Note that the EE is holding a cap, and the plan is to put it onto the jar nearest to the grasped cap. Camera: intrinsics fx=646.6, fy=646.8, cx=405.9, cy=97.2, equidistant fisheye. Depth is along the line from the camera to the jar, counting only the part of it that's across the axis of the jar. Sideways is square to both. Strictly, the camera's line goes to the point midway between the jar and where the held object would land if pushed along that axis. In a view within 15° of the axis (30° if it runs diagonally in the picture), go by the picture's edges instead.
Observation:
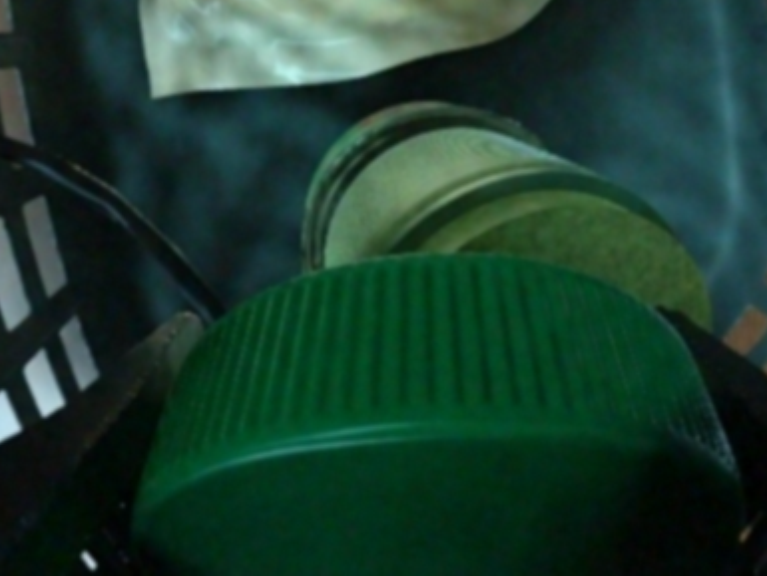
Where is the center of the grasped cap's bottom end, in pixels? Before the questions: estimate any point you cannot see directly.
(436, 458)
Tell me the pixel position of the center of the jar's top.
(557, 385)
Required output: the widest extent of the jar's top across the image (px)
371
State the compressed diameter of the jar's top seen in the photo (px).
289
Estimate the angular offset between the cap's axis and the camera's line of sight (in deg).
55
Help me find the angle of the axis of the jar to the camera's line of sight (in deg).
37
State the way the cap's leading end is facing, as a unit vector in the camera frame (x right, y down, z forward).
[0.00, -0.39, 0.92]
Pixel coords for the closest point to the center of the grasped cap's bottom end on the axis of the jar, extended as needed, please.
(604, 444)
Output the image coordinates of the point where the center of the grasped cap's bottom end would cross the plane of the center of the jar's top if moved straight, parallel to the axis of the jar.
(413, 390)
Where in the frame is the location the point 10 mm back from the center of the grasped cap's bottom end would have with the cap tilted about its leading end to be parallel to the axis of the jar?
(453, 507)
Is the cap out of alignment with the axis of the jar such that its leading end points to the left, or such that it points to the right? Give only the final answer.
Right
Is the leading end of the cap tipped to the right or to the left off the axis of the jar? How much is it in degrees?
16 degrees right
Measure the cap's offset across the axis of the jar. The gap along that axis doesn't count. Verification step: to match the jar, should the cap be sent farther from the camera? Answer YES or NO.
YES
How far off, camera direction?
12.1 mm too close to the camera.
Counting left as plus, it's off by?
19.6 mm
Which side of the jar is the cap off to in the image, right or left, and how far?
Left, 19.6 mm
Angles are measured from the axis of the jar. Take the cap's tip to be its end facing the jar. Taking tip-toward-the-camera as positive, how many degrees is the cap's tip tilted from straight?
13 degrees
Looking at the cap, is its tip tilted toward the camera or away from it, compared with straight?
toward
